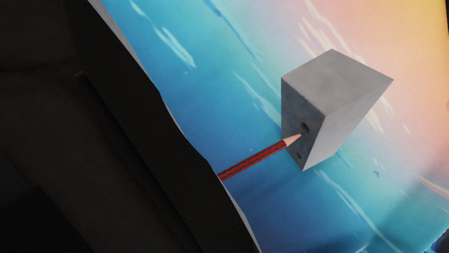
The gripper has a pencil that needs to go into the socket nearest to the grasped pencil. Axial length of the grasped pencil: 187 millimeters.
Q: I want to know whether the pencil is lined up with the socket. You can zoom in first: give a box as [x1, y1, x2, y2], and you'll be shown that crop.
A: [260, 80, 360, 180]
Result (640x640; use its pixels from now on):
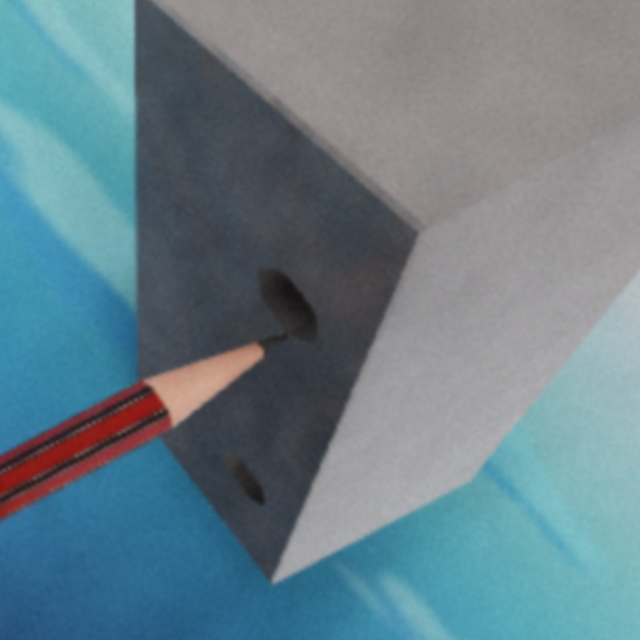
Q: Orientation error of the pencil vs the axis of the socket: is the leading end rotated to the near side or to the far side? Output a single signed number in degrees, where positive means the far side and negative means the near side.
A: 1
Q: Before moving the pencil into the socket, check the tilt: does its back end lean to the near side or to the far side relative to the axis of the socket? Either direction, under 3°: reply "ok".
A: ok
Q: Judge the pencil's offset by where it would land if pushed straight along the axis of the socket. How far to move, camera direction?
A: 2.4 mm toward the camera.
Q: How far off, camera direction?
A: 2.4 mm too far from the camera.
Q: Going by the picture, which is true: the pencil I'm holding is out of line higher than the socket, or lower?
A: lower
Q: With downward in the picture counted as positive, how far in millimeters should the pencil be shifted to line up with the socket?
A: -3.2 mm
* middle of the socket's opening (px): (287, 305)
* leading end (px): (287, 334)
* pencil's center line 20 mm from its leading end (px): (148, 408)
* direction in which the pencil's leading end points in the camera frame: [0.88, -0.48, -0.03]
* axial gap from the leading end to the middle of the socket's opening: 1.1 mm
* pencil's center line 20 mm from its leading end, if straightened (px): (148, 408)
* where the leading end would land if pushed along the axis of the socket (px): (295, 330)
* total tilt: 1°
